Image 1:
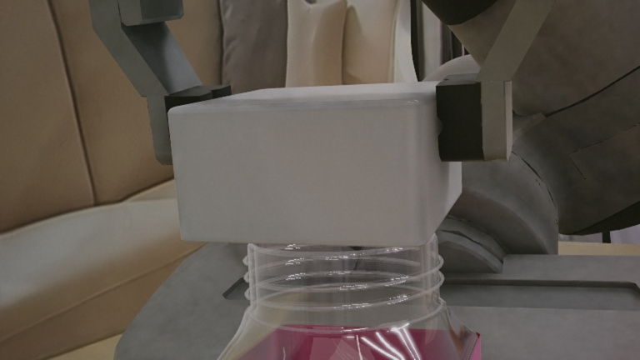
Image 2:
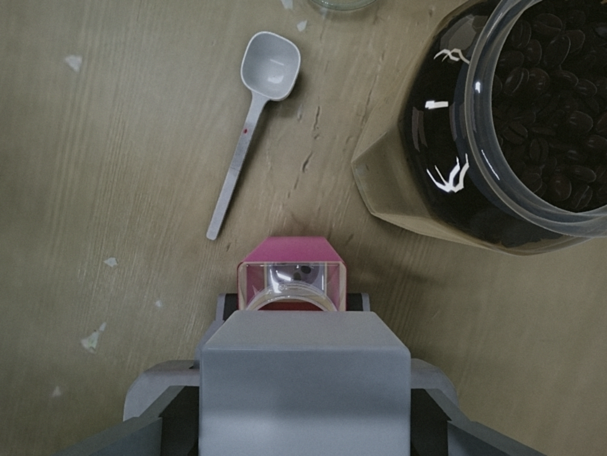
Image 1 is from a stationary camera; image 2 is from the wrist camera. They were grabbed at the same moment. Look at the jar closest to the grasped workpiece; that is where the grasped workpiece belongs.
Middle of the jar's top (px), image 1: (341, 236)
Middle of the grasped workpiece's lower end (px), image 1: (333, 214)
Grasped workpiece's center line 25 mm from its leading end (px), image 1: (326, 112)
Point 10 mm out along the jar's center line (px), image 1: (339, 192)
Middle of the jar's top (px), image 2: (290, 349)
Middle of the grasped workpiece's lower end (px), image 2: (304, 383)
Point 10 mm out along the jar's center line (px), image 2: (289, 366)
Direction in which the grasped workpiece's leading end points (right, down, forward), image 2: [0.00, 0.01, 1.00]
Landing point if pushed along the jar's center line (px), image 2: (304, 377)
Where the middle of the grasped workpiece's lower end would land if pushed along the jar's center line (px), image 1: (333, 228)
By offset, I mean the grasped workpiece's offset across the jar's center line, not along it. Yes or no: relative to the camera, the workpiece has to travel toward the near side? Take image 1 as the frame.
Yes
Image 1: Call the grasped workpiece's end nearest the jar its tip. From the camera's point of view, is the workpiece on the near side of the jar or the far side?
The far side.
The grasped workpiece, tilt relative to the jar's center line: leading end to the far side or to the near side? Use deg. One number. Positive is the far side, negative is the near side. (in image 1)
6
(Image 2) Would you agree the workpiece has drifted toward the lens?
No
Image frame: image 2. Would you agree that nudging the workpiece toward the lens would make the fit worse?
No
